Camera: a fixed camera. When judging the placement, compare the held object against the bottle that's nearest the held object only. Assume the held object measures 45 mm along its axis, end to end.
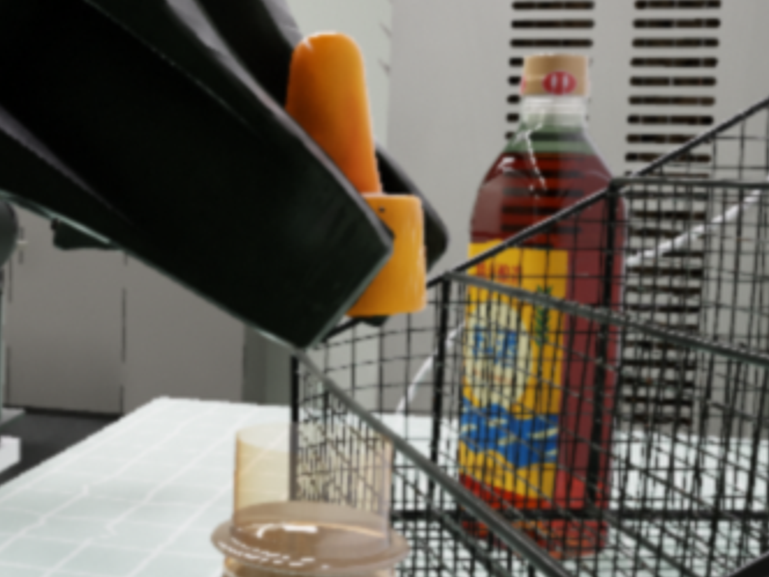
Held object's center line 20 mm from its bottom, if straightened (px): [333, 185]
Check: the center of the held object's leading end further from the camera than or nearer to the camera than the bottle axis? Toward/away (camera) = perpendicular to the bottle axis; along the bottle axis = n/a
Further
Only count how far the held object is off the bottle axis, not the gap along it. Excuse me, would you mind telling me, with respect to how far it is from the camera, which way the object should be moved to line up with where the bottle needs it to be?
Nearer the camera
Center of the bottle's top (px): [310, 521]
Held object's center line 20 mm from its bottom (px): [327, 185]
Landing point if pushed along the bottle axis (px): [320, 513]
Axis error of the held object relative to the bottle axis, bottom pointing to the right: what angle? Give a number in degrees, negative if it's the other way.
2.5
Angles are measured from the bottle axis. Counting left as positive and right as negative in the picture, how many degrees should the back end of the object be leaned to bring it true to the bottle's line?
-2.5°
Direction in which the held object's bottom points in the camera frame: [0.01, 1.00, 0.06]
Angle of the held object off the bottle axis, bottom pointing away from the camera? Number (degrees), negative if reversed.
-1.5
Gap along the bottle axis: 34.2 mm
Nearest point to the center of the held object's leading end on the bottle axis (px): [318, 311]
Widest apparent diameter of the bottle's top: 161 px
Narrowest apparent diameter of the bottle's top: 43 px
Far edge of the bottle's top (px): [311, 501]
